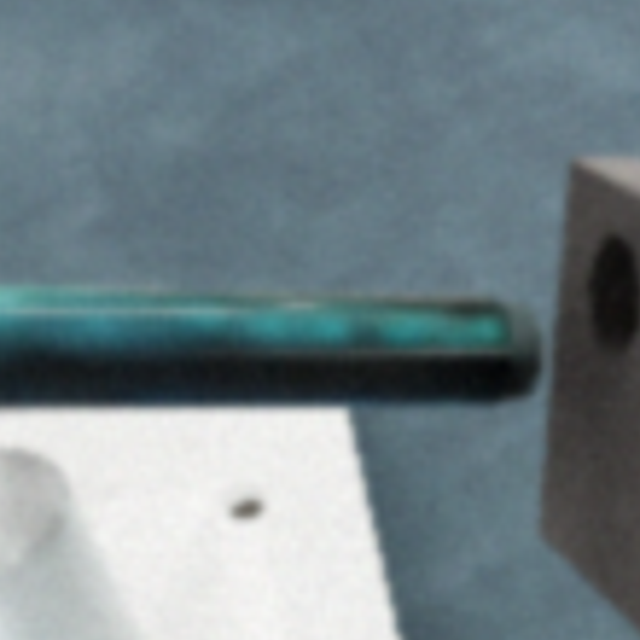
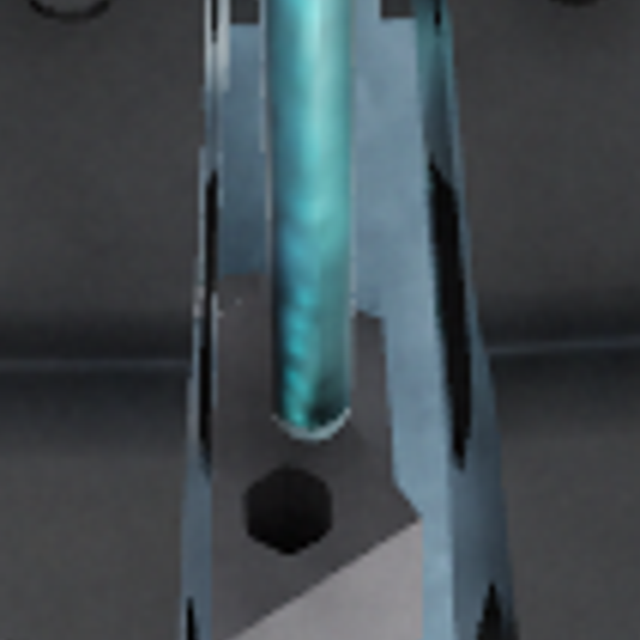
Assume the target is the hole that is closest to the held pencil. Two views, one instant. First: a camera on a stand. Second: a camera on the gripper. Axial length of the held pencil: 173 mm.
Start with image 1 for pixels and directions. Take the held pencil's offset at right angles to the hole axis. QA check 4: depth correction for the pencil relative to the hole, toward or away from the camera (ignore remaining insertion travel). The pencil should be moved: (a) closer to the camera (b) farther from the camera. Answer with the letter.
a
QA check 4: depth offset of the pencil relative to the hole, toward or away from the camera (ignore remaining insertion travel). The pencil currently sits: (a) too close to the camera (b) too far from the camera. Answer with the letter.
b
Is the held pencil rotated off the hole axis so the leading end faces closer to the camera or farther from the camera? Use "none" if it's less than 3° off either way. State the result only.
none
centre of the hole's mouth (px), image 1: (614, 297)
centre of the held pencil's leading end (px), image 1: (531, 351)
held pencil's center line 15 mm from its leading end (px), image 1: (312, 350)
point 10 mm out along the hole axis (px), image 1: (468, 296)
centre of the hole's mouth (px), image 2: (288, 509)
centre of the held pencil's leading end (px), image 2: (311, 410)
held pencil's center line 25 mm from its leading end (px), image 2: (309, 240)
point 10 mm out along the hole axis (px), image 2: (287, 443)
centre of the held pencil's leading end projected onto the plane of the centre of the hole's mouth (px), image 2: (311, 430)
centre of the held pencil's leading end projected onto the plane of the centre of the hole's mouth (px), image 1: (573, 351)
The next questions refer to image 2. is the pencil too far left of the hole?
no
